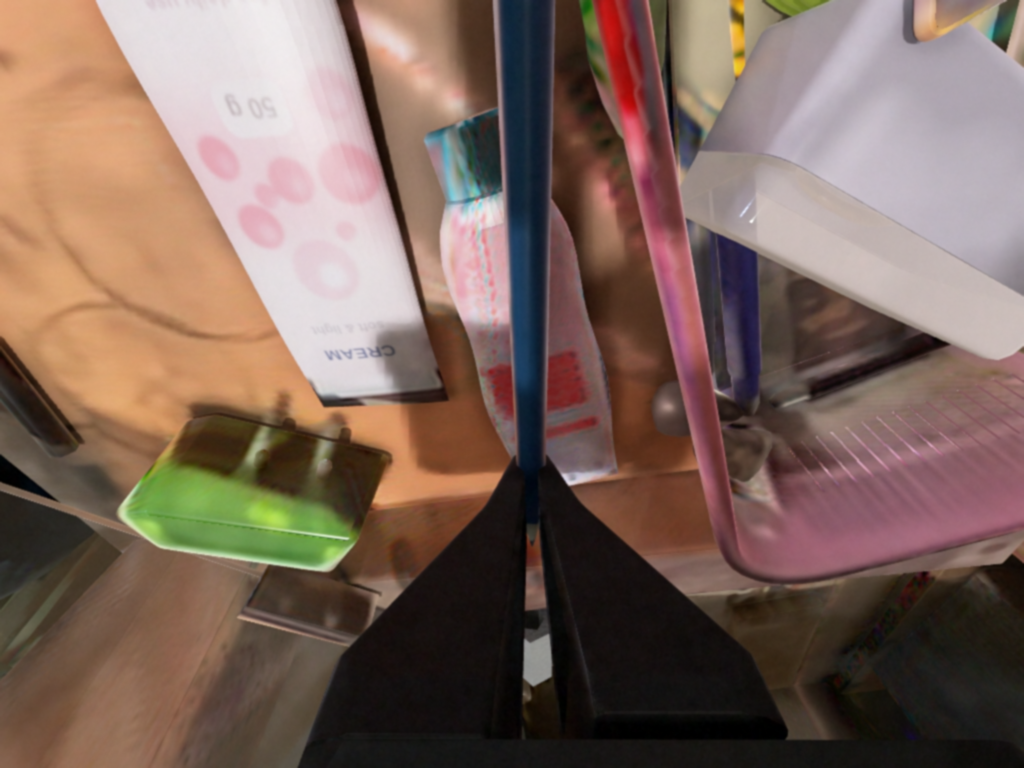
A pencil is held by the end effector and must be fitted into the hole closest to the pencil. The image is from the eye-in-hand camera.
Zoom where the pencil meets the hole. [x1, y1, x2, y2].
[430, 470, 660, 700]
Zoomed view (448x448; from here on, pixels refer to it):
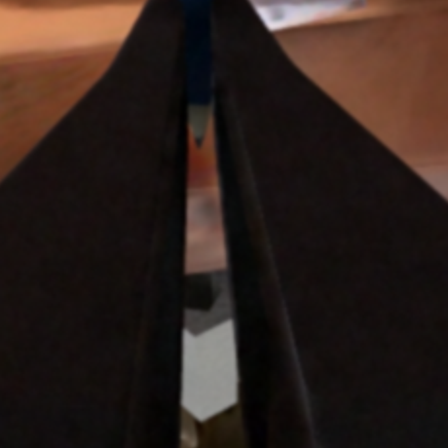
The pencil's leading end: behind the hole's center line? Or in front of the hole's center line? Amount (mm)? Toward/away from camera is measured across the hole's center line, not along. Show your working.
Leading end at (199, 147), hole at (198, 289)
Gap along the axis ≈ 54.3 mm
Pushed straight in, it lands at (206, 296)
Its miss has a component of 8.1 px toward the viewer
Scale that way ≈ 4.92 px/mm
Offset = 8.1 / 4.92 = 1.6 mm
Answer: 1.6 mm in front
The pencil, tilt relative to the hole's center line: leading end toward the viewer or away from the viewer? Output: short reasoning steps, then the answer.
Leading end at (199, 147)
30 mm back along its center line: (197, 43)
If it were straight, that would be at (193, 30)
The difference has a component of 12.4 px toward the viewer
At about 5.1 px/mm, that's 12.4 / 5.1 = 2.4 mm
Its tail end leans asin(2.4 / 30) = 5° that way, so its leading end points away from the viewer
Answer: Away
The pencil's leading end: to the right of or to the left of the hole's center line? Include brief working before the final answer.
Leading end at (199, 147), hole at (198, 289)
Gap along the axis ≈ 54.3 mm
Pushed straight in, it lands at (206, 296)
Its miss has a component of 7.6 px to the right
Scale that way ≈ 4.57 px/mm
Offset = 7.6 / 4.57 = 1.7 mm
Answer: Right
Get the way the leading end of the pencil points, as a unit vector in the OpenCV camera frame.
[0.04, 0.79, 0.61]
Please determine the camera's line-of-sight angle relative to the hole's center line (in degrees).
25
